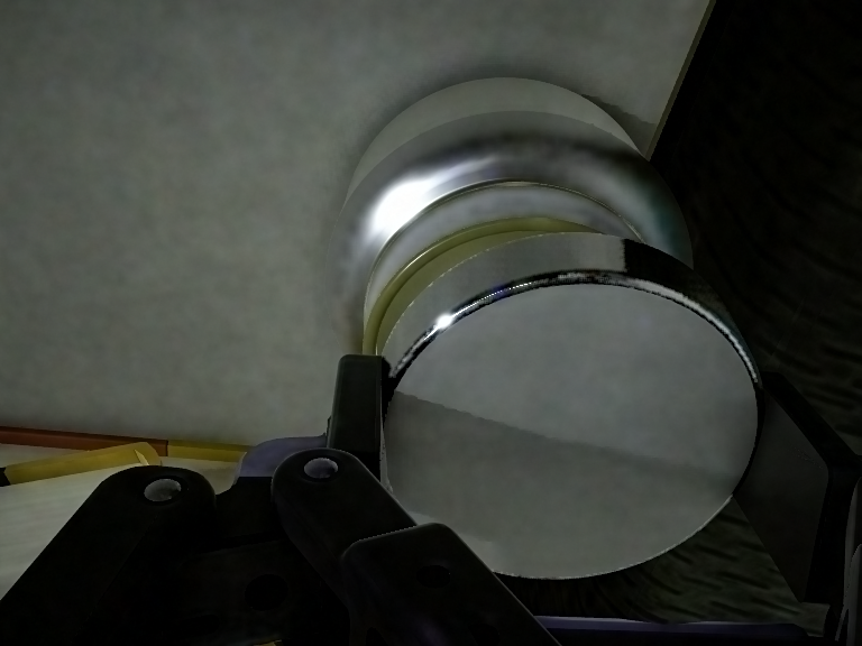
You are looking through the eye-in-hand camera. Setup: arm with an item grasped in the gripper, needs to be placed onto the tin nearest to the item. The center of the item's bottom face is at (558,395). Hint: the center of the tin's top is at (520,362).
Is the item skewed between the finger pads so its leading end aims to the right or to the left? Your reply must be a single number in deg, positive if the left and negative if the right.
0
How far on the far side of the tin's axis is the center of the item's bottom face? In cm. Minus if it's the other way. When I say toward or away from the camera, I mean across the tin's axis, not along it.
-0.44
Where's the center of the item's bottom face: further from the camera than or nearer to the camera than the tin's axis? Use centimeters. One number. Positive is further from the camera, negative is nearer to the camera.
-0.44
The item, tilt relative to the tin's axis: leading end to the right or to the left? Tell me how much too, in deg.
0°
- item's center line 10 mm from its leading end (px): (566,431)
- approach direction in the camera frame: [-0.01, -0.53, 0.85]
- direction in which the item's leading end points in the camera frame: [-0.02, -0.53, 0.85]
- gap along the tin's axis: 1.81 cm
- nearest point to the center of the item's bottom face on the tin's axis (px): (529,420)
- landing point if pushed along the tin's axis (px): (546,338)
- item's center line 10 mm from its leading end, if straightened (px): (565,431)
